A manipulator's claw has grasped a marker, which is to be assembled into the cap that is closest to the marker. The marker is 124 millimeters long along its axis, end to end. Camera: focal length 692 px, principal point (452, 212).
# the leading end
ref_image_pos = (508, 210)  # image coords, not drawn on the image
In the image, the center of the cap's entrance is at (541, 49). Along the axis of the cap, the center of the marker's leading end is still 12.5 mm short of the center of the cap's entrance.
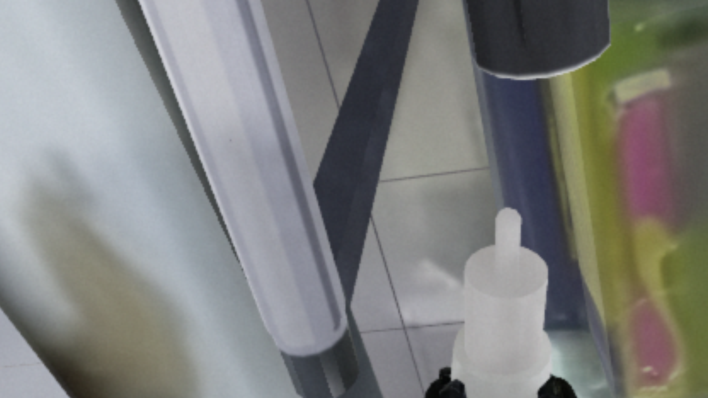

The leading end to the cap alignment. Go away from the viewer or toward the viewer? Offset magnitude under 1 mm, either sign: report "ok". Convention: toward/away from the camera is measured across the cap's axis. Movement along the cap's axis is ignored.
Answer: away

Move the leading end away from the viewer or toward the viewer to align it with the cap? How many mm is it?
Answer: away, 2.4 mm

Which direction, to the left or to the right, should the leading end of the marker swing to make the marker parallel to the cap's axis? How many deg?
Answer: left, 10°

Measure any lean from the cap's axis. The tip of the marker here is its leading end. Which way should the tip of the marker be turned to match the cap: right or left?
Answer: Left
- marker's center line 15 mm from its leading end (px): (503, 337)
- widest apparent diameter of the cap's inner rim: 117 px
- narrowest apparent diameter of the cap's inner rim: 47 px
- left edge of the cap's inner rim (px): (483, 60)
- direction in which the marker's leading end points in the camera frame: [-0.01, -0.81, -0.58]
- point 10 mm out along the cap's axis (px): (555, 161)
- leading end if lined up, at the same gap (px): (558, 186)
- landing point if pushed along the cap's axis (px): (484, 73)
